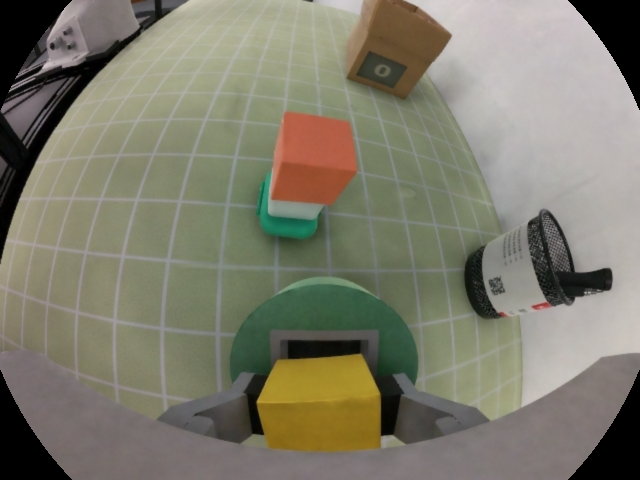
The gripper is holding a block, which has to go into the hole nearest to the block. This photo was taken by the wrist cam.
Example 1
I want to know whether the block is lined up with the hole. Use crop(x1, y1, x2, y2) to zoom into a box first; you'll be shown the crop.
crop(220, 300, 400, 480)
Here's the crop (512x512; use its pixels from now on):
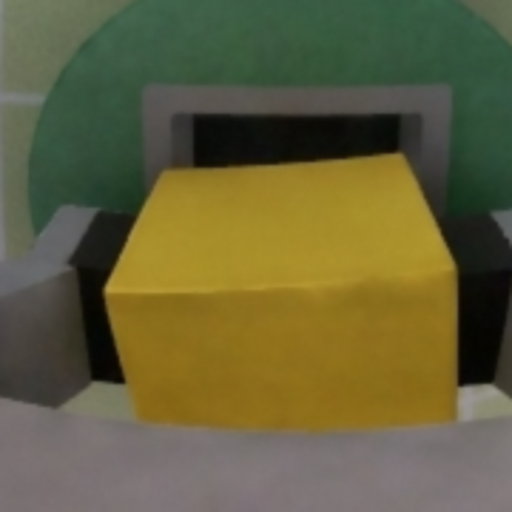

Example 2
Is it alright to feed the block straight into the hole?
No. Turn the block 5° clockwise, as seen from its rear end. Shift the block 6.4 mm towards the camera. Then slide it straight in.

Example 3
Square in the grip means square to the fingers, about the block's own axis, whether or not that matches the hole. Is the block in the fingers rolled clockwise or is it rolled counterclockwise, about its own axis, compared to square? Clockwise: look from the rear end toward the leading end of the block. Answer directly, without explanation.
counterclockwise

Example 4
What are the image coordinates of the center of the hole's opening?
(295, 227)

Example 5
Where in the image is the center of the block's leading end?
(292, 265)

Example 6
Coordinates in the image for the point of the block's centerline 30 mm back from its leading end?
(289, 398)

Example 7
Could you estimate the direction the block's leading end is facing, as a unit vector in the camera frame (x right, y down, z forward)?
[0.02, 0.10, 1.00]

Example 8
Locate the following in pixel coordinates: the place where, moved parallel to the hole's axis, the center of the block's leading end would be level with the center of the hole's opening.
(292, 263)

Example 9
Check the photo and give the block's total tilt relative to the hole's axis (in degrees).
0°
